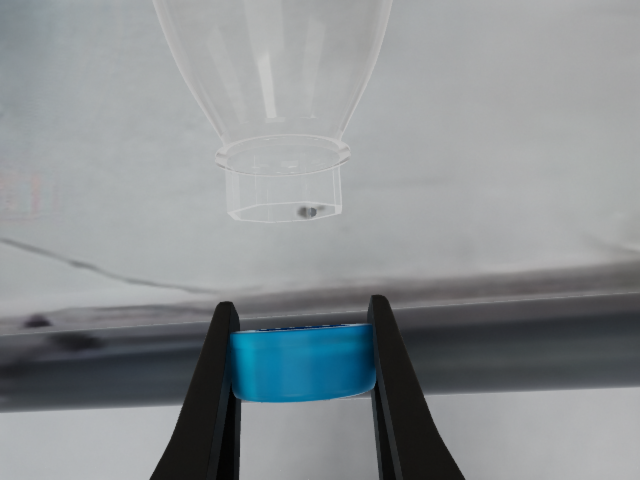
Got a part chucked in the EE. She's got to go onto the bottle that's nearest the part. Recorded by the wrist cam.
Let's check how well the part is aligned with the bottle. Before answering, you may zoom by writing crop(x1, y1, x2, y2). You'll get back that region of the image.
crop(170, 120, 450, 400)
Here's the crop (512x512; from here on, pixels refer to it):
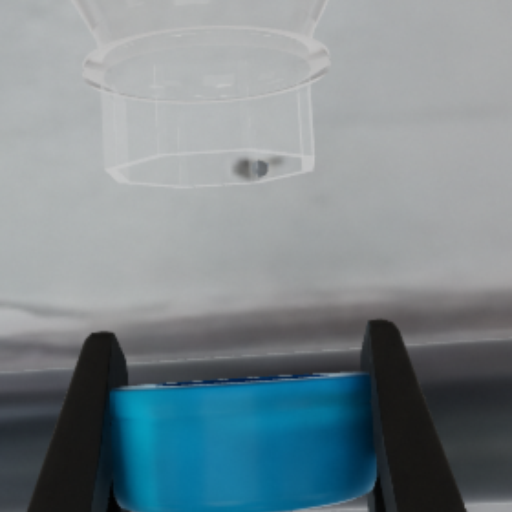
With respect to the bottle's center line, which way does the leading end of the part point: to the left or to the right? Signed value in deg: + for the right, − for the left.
0
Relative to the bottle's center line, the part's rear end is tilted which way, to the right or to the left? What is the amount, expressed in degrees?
0 deg
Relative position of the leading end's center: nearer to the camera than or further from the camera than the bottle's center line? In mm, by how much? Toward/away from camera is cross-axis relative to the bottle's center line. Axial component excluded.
further, 3 mm
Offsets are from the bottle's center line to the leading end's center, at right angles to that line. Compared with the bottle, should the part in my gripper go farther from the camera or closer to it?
It should go closer to the camera.
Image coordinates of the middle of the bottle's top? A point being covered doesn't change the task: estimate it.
(212, 170)
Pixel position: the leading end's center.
(240, 380)
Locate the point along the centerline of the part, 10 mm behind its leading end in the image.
(244, 462)
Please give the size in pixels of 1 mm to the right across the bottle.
8.0
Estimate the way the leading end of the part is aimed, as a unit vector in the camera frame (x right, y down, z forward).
[-0.06, -0.99, 0.13]
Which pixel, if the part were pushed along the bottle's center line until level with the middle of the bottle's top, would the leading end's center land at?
(228, 173)
